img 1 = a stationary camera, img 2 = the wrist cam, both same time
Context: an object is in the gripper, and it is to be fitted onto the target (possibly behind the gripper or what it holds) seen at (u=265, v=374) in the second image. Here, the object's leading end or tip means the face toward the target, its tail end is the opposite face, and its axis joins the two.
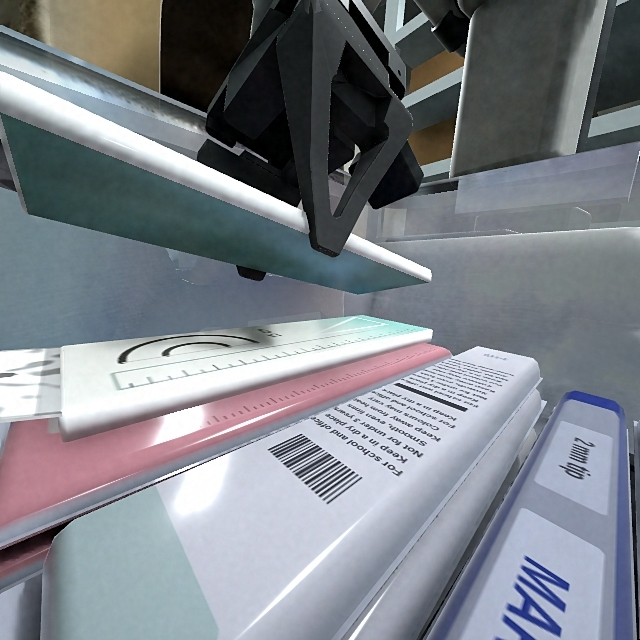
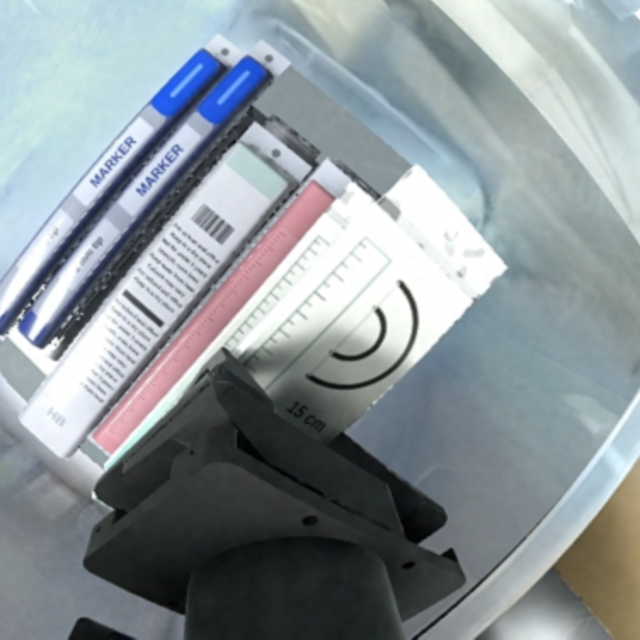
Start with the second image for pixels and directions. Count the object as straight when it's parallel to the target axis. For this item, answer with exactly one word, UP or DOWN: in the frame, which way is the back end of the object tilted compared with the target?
DOWN
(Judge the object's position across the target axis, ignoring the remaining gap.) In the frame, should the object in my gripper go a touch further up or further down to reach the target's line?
up
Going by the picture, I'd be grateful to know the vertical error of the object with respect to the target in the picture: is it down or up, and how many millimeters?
Down, 5 mm
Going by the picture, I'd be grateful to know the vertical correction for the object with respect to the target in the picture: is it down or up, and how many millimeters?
Up, 5 mm
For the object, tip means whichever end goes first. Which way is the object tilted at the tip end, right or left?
Left
